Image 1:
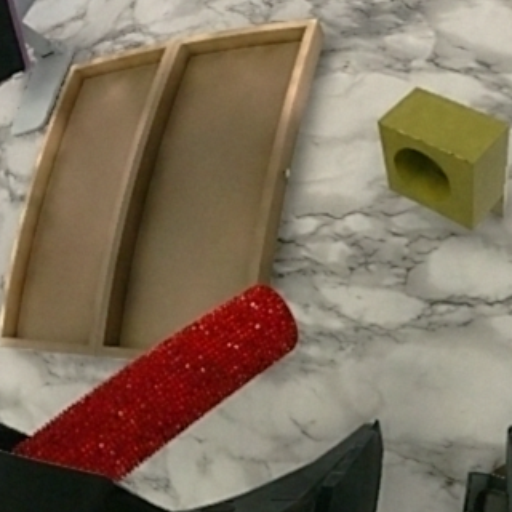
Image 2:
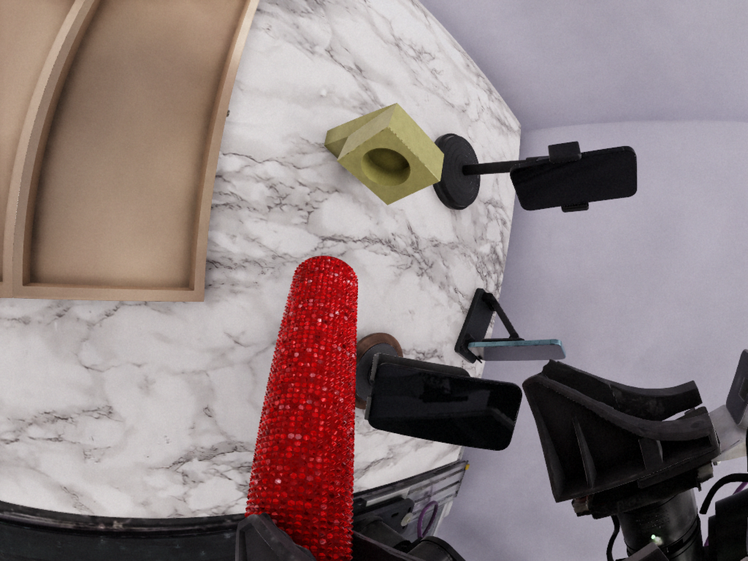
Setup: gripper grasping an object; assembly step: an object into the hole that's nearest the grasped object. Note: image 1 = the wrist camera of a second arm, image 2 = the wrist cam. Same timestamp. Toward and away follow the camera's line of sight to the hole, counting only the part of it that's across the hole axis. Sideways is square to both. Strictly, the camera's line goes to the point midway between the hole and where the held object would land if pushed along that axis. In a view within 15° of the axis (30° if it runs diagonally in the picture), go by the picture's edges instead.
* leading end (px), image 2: (325, 279)
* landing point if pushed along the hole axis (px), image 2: (369, 159)
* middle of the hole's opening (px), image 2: (385, 167)
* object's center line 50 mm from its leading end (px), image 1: (199, 367)
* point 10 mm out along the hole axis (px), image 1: (411, 186)
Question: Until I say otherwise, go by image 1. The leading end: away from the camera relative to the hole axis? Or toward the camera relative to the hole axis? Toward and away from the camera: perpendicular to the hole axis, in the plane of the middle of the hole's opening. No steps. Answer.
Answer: away
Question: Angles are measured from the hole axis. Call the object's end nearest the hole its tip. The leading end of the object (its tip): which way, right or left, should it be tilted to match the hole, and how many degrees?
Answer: Left, 16°
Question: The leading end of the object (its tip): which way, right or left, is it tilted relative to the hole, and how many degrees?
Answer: Right, 16°
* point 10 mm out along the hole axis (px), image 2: (382, 175)
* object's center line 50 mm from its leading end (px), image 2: (316, 345)
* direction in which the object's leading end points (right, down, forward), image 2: [-0.01, -0.66, 0.75]
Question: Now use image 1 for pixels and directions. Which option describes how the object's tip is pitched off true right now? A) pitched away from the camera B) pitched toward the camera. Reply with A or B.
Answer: A
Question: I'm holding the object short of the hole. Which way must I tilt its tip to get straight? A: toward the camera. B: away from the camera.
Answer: A
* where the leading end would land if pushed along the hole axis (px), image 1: (403, 172)
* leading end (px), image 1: (276, 315)
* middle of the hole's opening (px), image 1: (421, 175)
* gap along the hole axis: 112.2 mm
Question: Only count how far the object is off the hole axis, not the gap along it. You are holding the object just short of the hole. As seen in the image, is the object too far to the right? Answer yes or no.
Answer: No
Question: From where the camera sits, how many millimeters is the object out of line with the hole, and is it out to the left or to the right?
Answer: 8.9 mm, to the left
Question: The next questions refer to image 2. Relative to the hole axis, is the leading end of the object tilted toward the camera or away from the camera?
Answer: away
